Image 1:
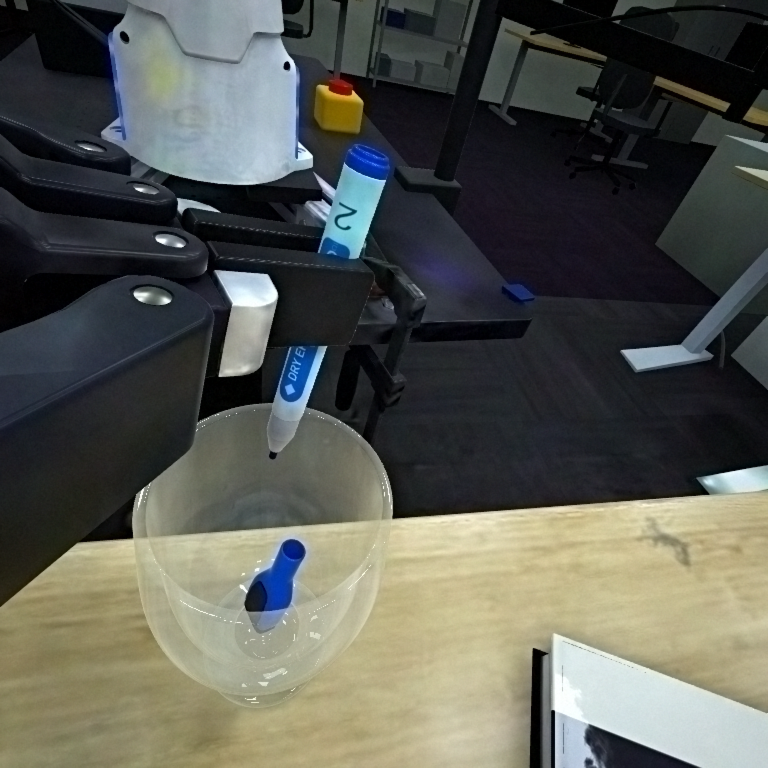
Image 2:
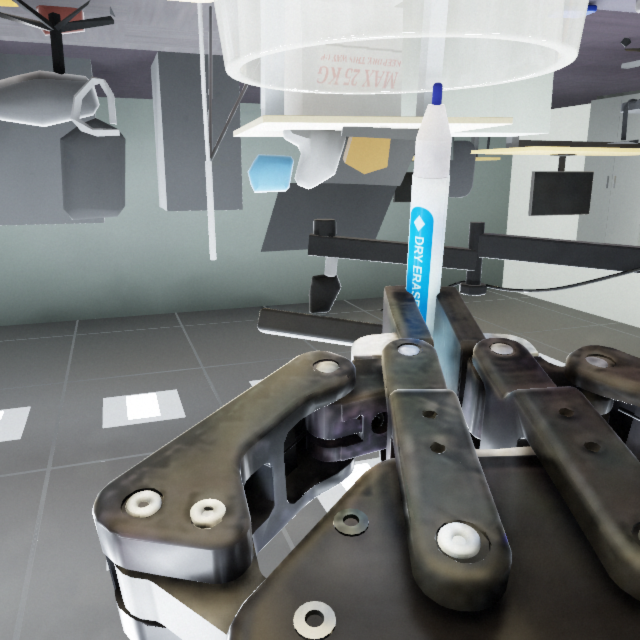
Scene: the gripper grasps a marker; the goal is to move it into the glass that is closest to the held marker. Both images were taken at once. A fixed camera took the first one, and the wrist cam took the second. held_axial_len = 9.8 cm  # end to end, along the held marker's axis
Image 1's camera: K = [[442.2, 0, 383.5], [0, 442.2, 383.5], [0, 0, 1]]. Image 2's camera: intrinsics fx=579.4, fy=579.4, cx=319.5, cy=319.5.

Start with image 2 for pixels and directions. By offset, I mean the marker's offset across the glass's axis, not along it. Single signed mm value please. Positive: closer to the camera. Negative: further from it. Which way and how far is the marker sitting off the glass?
-5.9
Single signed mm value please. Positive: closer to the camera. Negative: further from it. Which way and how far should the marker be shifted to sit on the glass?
5.9
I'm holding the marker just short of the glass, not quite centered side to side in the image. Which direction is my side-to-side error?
Rightward.
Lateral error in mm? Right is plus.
10.2 mm
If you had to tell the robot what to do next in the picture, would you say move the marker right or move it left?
I'd say move it left.
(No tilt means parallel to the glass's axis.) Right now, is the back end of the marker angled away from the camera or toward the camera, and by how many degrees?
Away from the camera, 11 degrees
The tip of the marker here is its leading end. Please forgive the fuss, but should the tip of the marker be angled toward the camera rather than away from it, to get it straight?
No
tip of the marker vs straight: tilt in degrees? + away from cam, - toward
-11°
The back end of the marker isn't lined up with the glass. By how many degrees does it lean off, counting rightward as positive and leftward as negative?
-2°
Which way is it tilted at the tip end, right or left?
right
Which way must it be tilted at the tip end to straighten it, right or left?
left
